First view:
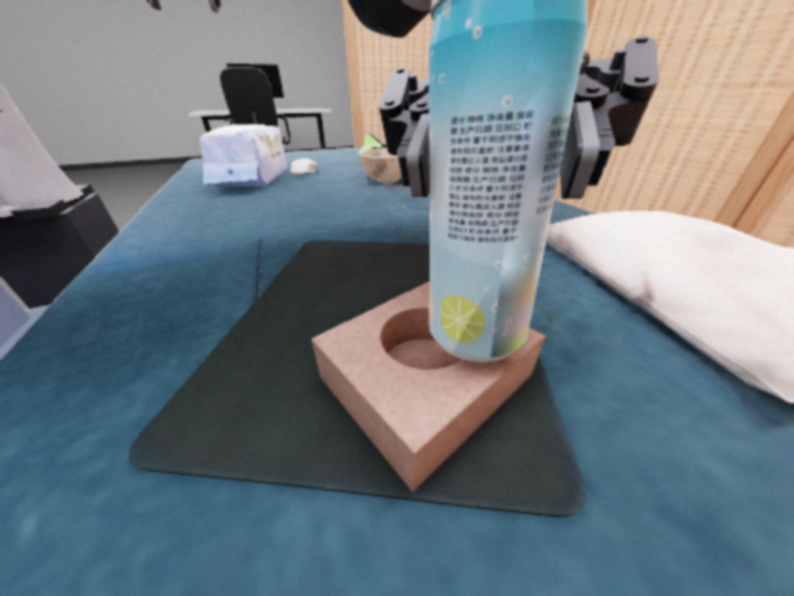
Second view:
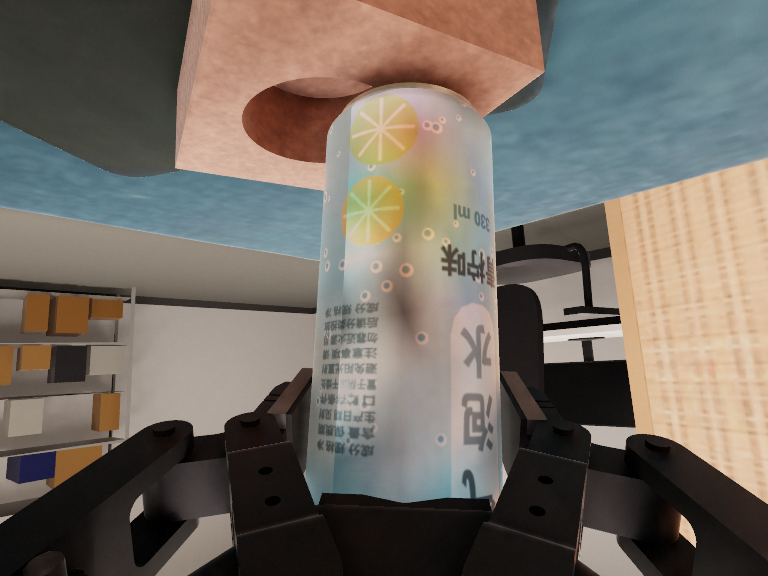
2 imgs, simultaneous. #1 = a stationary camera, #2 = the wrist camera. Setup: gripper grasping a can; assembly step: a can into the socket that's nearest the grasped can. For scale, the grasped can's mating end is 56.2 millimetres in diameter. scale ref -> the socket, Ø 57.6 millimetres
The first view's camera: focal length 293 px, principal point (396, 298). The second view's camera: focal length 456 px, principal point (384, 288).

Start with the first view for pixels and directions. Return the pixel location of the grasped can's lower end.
(475, 335)

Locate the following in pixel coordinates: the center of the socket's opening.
(425, 334)

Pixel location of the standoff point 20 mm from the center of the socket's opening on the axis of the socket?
(427, 309)

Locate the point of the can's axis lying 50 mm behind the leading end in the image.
(482, 257)

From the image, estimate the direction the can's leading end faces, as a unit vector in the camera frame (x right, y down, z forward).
[0.06, 0.87, 0.49]

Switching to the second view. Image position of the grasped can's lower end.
(408, 127)

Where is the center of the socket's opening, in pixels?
(324, 127)

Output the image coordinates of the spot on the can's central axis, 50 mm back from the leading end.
(405, 266)

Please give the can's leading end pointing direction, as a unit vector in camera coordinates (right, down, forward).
[0.03, -0.97, 0.23]

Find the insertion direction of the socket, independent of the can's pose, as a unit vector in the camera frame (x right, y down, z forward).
[-0.05, -0.98, 0.17]

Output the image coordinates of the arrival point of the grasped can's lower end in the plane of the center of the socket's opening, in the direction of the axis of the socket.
(407, 116)

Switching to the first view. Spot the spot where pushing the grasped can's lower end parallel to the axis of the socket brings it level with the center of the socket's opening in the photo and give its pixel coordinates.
(474, 341)

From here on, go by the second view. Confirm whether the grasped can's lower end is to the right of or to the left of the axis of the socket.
Right

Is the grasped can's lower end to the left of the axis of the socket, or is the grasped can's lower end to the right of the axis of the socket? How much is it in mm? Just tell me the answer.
Right, 29 mm

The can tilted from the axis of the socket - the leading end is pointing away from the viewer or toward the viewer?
Away

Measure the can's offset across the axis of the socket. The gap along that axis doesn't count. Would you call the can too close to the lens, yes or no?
Yes

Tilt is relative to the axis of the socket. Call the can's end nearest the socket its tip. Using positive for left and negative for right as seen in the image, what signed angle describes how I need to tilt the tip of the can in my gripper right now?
5°
